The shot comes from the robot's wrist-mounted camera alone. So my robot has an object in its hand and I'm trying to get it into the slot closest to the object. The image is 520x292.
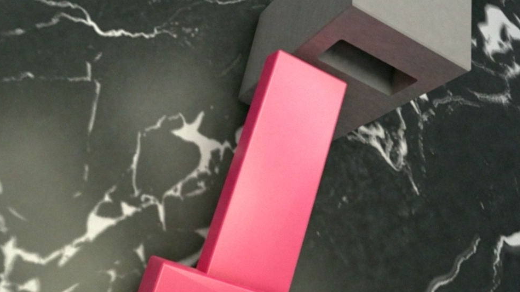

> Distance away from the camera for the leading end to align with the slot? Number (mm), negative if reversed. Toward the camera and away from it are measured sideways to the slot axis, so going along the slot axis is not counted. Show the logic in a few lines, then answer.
Leading end at (307, 69), slot at (367, 69)
Gap along the axis ≈ 4.8 mm
Pushed straight in, it lands at (310, 56)
Its miss has a component of 4.5 px towards the camera
Scale that way ≈ 1.9 px/mm
Offset = 4.5 / 1.9 = 2.4 mm
=> 2.4

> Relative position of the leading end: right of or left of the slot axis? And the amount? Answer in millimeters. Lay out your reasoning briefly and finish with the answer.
Leading end at (307, 69), slot at (367, 69)
Gap along the axis ≈ 4.8 mm
Pushed straight in, it lands at (310, 56)
Its miss has a component of 58.2 px left
Scale that way ≈ 3.27 px/mm
Offset = 58.2 / 3.27 = 17.8 mm
=> 17.8 mm left

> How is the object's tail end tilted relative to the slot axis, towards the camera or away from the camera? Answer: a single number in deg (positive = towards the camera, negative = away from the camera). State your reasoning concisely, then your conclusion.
If it were straight, the object would be seen about 55° from end-on
It's seen about 68° from end-on
Its tail end leans 68 - 55 = 13° away from the camera, so its leading end points towards the camera
=> -13

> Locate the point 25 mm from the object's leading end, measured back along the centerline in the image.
(284, 145)

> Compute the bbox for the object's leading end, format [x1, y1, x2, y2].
[266, 48, 348, 87]

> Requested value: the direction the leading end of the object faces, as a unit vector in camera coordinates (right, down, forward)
[0.31, -0.91, 0.27]
